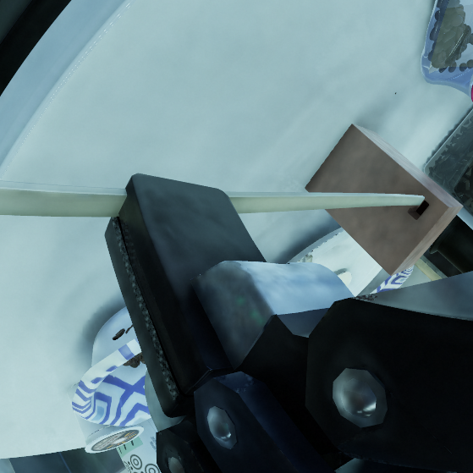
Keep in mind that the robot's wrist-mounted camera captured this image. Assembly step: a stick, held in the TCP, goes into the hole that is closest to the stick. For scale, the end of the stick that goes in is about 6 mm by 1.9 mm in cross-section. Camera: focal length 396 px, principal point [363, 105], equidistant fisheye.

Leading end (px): [421, 200]
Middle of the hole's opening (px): [418, 208]
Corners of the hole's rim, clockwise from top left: [419, 195], [429, 204], [416, 220], [406, 211]
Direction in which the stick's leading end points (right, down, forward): [0.44, 0.19, 0.88]
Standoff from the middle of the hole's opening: 4.1 mm
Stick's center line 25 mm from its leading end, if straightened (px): [404, 200]
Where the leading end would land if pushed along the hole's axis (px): [423, 200]
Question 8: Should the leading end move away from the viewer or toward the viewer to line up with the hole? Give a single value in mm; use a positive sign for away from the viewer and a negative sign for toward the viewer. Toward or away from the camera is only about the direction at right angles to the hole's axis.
3.1
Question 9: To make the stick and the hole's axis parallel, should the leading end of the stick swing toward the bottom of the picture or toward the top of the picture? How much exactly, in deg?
2° down
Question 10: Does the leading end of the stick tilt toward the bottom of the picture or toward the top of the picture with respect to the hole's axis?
Up
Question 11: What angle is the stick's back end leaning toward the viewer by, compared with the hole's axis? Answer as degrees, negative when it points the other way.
0
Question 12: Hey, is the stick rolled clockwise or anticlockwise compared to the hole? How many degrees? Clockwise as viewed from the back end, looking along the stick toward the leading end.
2° anticlockwise
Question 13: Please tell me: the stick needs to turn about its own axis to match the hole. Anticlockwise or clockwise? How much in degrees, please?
2° clockwise
